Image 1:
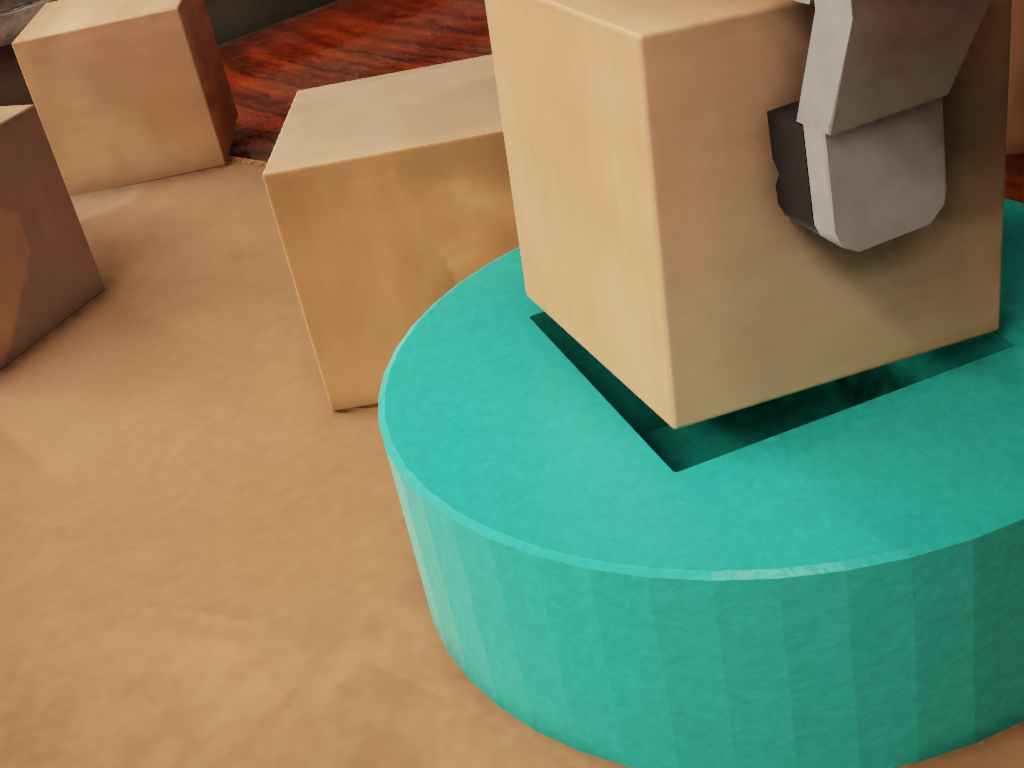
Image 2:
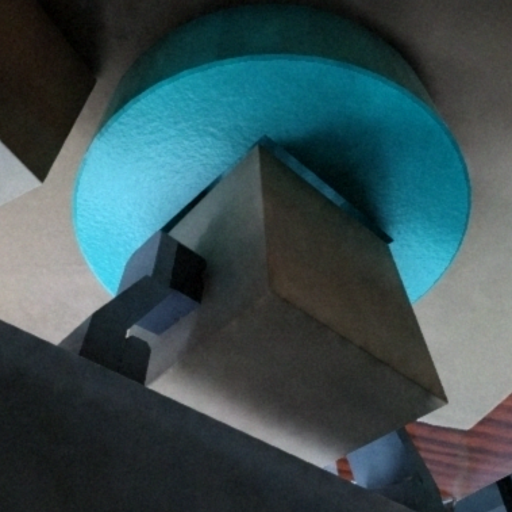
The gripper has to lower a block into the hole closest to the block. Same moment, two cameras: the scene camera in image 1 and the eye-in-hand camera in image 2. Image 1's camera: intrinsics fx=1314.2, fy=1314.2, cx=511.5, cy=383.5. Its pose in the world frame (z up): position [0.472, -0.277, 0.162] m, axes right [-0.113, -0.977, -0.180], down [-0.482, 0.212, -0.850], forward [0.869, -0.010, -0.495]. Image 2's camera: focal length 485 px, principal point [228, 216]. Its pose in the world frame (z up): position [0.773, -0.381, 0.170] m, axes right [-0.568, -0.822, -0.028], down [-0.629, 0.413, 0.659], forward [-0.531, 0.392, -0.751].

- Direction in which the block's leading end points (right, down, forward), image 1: [0.12, 0.88, 0.45]
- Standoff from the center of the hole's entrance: 3.7 mm
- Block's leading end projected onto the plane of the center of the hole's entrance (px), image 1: [746, 331]

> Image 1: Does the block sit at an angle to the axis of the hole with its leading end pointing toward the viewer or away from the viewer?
Toward

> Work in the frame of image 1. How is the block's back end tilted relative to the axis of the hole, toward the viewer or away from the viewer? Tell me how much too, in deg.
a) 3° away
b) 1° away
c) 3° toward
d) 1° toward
a
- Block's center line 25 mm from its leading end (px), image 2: [270, 306]
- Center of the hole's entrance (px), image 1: [751, 329]

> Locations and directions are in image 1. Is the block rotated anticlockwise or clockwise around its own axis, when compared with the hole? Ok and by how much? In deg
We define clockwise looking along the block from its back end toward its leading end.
1° anticlockwise

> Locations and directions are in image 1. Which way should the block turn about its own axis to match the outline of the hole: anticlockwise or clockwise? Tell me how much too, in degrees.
1° clockwise
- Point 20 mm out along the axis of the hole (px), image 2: [269, 286]
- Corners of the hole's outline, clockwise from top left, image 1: [528, 316], [809, 222], [1016, 345], [674, 473]

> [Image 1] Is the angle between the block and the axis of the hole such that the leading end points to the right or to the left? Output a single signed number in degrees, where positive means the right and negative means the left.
-3

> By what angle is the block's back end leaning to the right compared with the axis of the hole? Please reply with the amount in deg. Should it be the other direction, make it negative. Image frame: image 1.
+3
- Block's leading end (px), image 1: [744, 312]
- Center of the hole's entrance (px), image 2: [267, 242]
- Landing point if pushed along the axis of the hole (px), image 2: [265, 243]
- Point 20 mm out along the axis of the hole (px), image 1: [740, 225]
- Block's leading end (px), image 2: [265, 251]
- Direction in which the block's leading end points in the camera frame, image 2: [0.00, -0.60, 0.80]

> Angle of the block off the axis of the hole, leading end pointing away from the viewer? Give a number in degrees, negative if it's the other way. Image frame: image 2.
+4
